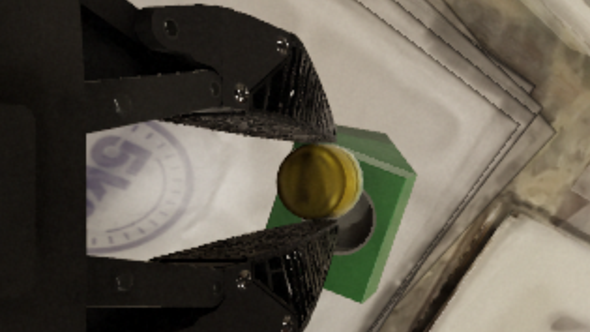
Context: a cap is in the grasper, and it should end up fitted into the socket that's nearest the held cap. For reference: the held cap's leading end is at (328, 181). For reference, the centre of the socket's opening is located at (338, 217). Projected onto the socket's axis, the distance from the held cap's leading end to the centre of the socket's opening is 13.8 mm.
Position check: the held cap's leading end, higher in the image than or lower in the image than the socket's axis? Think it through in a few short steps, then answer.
Leading end at (328, 181), socket at (338, 217)
Gap along the axis ≈ 13.8 mm
Pushed straight in, it lands at (342, 178)
Its miss has a component of 36.0 px up in the image
Scale that way ≈ 2.44 px/mm
Offset = 36.0 / 2.44 = 14.8 mm
Answer: Higher

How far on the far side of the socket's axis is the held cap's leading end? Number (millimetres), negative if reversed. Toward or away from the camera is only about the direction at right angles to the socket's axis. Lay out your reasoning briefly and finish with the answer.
Leading end at (328, 181), socket at (338, 217)
Gap along the axis ≈ 13.8 mm
Pushed straight in, it lands at (342, 178)
Its miss has a component of 14.9 px toward the camera
Scale that way ≈ 2.35 px/mm
Offset = 14.9 / 2.35 = 6.3 mm
Answer: -6.3

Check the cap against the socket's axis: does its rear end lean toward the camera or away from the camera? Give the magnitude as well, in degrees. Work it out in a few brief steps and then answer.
Leading end at (328, 181)
10 mm back along its center line: (315, 181)
If it were straight, that would be at (316, 184)
The difference has a component of 0.3 px away from the camera
At about 2.64 px/mm, that's 0.3 / 2.64 = 0.1 mm
Its rear end leans asin(0.1 / 10) = 1° that way, so its leading end points toward the camera
Answer: 1° away

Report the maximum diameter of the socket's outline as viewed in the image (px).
71

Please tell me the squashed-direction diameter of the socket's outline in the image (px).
67

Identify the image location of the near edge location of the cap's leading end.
(362, 171)

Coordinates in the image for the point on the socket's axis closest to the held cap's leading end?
(324, 222)
